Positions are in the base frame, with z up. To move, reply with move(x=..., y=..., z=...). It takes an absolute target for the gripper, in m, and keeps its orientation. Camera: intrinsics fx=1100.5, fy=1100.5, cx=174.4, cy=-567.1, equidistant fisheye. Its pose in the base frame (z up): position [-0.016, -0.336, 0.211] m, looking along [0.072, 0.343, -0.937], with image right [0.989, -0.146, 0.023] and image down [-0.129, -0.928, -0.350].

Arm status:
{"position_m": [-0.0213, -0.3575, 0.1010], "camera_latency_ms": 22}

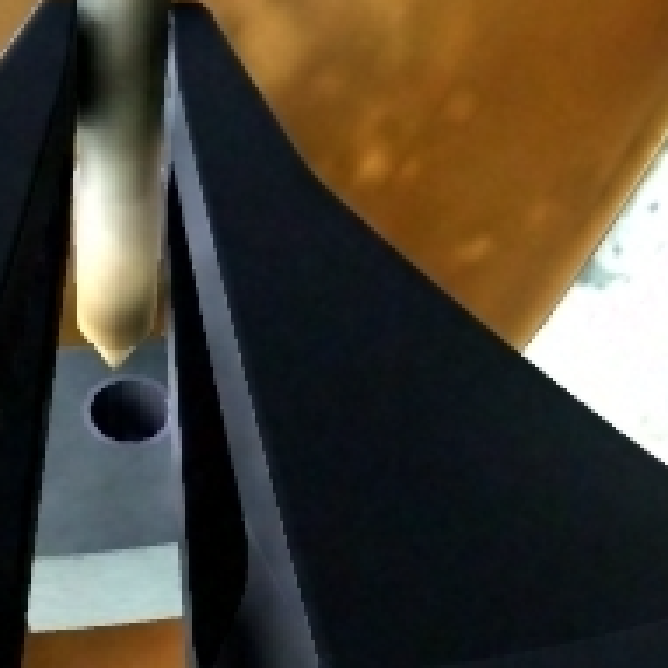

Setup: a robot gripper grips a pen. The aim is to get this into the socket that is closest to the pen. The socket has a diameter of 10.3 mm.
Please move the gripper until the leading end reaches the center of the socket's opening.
move(x=-0.0202, y=-0.3633, z=0.1047)

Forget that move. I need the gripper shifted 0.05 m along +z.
move(x=-0.0213, y=-0.3575, z=0.1510)
